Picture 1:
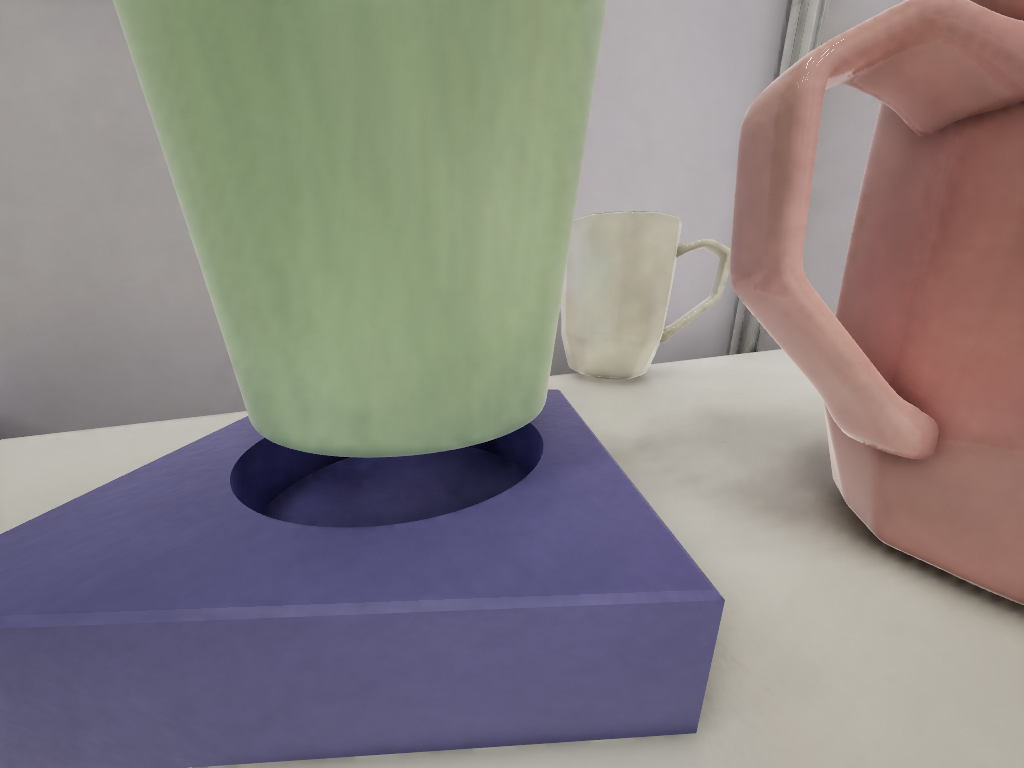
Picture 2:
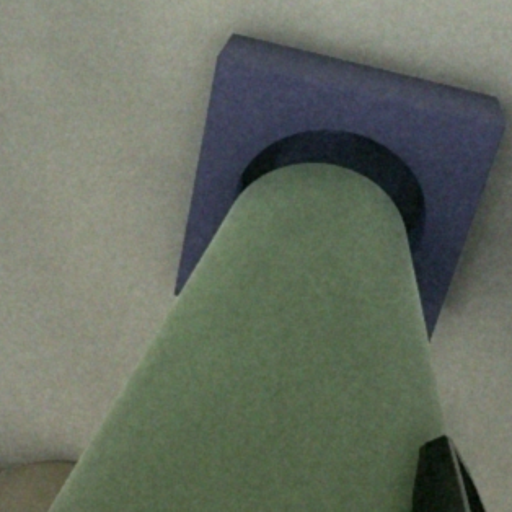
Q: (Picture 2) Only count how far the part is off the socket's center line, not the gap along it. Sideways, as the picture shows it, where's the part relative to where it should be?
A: Too far left
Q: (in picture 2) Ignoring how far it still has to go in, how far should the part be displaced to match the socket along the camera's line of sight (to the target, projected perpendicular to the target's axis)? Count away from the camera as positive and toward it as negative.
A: -2.8 mm
